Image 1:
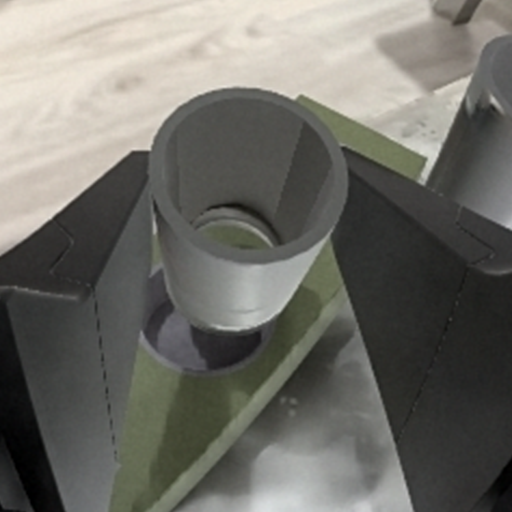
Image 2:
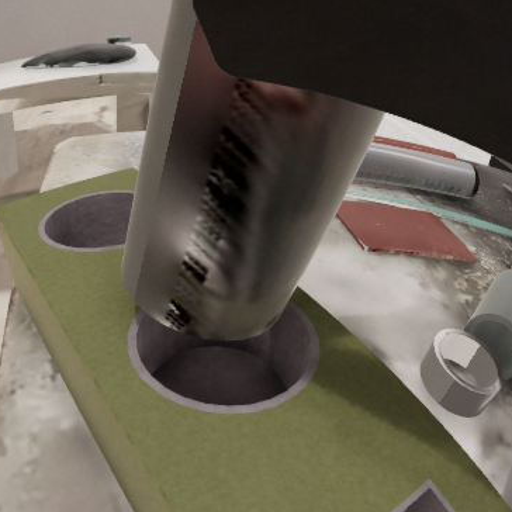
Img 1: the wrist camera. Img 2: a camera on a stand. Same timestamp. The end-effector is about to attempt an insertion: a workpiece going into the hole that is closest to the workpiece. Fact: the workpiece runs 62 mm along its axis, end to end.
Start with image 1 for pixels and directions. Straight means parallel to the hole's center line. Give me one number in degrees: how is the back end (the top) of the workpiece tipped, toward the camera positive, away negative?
+14°

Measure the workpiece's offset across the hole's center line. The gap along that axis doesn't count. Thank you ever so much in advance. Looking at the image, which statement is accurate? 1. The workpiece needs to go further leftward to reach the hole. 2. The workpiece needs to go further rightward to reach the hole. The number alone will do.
1

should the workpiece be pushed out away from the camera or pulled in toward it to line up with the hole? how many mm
pulled in toward the camera, 7 mm

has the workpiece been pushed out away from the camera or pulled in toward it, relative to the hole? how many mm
pushed out away from the camera, 7 mm

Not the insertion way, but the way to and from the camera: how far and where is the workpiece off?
7 mm too far from the camera
